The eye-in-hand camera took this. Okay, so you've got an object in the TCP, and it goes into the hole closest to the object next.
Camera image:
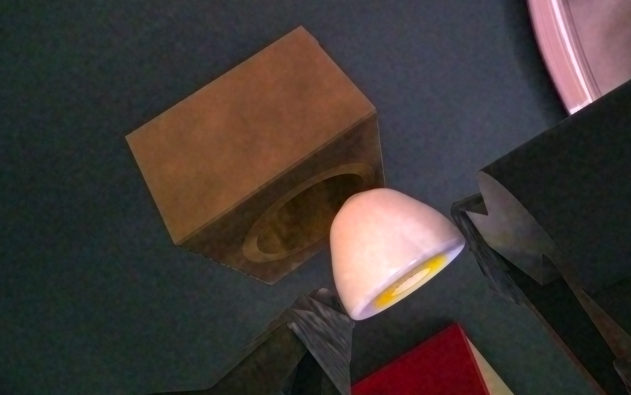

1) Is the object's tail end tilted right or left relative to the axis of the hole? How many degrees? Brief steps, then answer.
Leading end at x=351, y=197
30 mm back along its center line: x=407, y=277
If it were straight, that would be at x=410, y=276
The difference has a component of 3.4 px left
At about 3.5 px/mm, that's 3.4 / 3.5 = 1.0 mm
Its tail end leans asin(1.0 / 30) = 2° that way, so its leading end points right
Final answer: left, 2°

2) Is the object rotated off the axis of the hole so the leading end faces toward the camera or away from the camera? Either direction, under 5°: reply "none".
none

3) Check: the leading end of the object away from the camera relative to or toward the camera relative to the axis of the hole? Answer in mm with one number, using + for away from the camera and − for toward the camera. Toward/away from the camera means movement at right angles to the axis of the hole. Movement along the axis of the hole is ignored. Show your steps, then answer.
Leading end at x=351, y=197, hole at x=312, y=215
Gap along the axis ≈ 3.0 mm
Pushed straight in, it lands at x=346, y=190
Its miss has a component of 0.7 px toward the camera
Scale that way ≈ 1.13 px/mm
Offset = 0.7 / 1.13 = 0.6 mm
Final answer: -0.6

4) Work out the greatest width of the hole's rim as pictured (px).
125 px

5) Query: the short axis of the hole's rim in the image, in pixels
46 px

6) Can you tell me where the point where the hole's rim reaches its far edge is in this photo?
x=326, y=230

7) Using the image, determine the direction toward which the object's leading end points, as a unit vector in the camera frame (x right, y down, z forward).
[-0.51, -0.73, 0.46]

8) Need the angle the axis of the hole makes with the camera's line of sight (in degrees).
69°

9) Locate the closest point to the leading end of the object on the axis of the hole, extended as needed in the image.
x=317, y=223
